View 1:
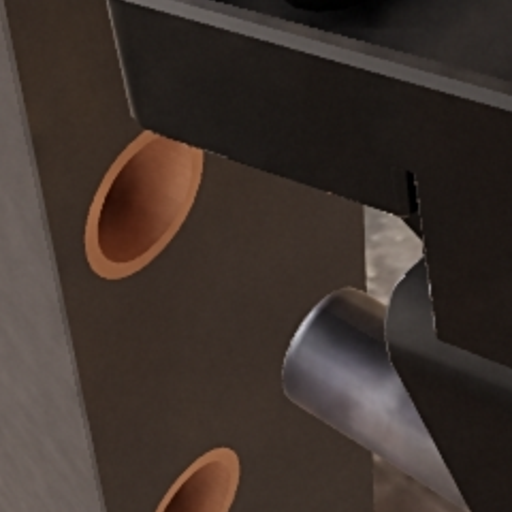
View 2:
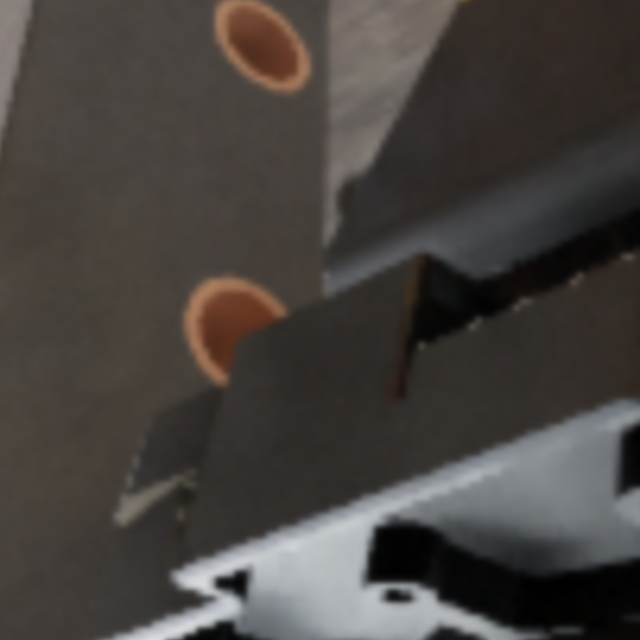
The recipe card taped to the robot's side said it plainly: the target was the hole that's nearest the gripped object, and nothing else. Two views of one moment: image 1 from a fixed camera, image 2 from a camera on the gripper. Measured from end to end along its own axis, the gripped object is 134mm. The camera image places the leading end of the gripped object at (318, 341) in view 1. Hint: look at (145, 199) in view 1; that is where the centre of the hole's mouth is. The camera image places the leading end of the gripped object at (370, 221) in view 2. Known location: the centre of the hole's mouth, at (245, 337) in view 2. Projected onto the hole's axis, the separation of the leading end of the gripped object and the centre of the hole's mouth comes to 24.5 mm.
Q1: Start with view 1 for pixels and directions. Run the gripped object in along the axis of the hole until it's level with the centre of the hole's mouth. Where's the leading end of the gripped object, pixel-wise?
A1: (145, 242)
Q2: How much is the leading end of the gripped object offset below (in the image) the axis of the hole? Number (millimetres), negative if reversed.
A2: 4.2
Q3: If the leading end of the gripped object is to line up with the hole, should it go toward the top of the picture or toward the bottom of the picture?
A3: up
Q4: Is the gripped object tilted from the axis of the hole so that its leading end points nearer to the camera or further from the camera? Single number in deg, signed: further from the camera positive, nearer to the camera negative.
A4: -1.3
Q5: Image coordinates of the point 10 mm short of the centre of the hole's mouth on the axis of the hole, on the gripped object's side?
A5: (214, 238)
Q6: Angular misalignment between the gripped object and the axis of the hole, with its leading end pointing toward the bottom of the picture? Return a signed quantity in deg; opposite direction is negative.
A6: -0.3
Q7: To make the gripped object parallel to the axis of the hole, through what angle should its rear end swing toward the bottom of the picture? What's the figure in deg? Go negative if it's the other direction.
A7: -0.3
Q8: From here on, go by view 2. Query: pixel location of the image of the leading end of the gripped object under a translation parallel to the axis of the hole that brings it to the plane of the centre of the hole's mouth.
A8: (253, 303)
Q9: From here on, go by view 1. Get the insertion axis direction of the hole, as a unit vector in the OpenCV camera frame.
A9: [-0.74, -0.40, 0.54]
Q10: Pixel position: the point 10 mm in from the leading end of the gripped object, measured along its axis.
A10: (395, 386)
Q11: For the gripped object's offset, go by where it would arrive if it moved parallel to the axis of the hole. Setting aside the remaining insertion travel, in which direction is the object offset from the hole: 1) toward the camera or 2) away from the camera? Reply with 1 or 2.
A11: 2
